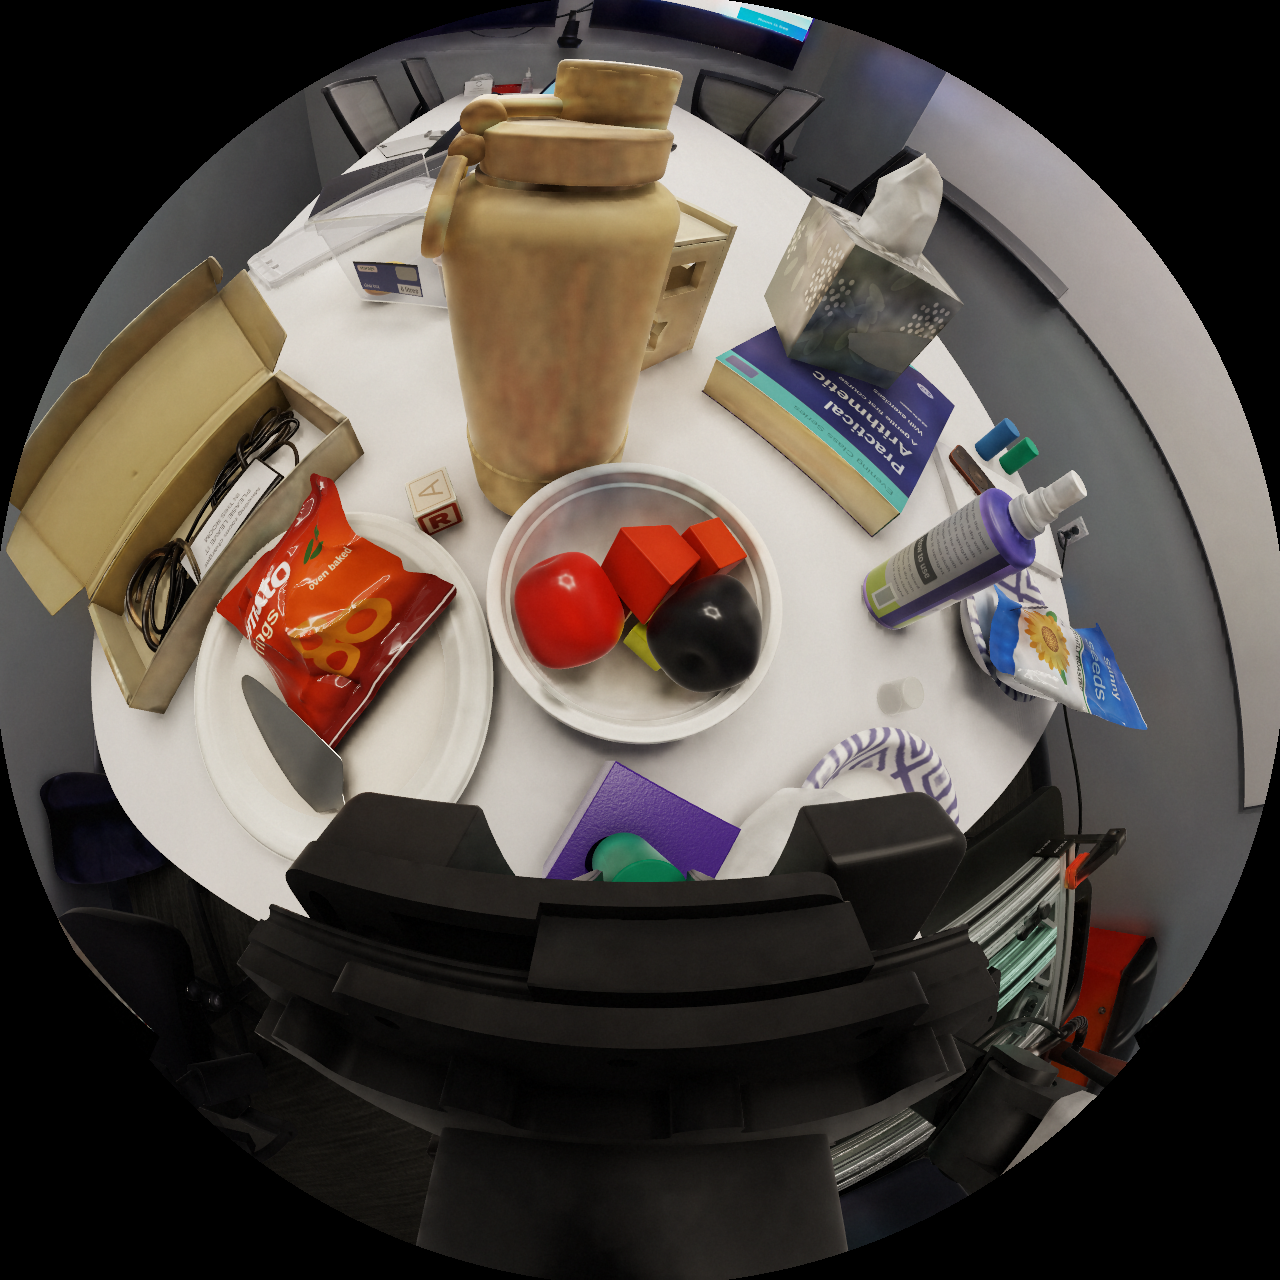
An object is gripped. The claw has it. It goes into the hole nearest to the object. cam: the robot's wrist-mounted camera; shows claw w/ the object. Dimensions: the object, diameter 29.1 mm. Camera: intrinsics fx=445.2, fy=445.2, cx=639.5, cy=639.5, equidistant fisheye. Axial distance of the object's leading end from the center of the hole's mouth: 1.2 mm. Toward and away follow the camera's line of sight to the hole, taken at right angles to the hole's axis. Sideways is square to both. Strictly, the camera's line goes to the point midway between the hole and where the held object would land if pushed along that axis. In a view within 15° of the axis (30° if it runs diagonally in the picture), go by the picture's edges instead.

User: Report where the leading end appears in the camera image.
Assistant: (623, 861)

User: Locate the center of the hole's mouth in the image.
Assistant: (616, 865)

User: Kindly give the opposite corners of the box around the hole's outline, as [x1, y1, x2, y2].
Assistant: [584, 834, 648, 894]

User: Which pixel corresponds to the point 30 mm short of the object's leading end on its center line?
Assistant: (634, 878)

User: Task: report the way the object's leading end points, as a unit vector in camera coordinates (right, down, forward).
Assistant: [-0.18, 0.26, 0.95]

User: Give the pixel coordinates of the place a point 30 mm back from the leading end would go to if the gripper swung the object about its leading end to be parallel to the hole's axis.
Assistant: (633, 877)

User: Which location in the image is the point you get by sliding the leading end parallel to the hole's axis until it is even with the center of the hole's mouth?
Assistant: (622, 861)

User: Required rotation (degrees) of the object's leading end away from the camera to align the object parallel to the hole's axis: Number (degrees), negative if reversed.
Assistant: 1

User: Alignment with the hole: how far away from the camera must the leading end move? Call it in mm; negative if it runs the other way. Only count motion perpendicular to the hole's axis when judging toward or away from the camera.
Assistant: 0.2

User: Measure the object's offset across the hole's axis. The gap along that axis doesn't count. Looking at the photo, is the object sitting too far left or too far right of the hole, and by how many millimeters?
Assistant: Too far right, 3.4 mm

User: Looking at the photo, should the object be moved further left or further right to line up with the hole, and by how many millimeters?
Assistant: Further left, 3.4 mm
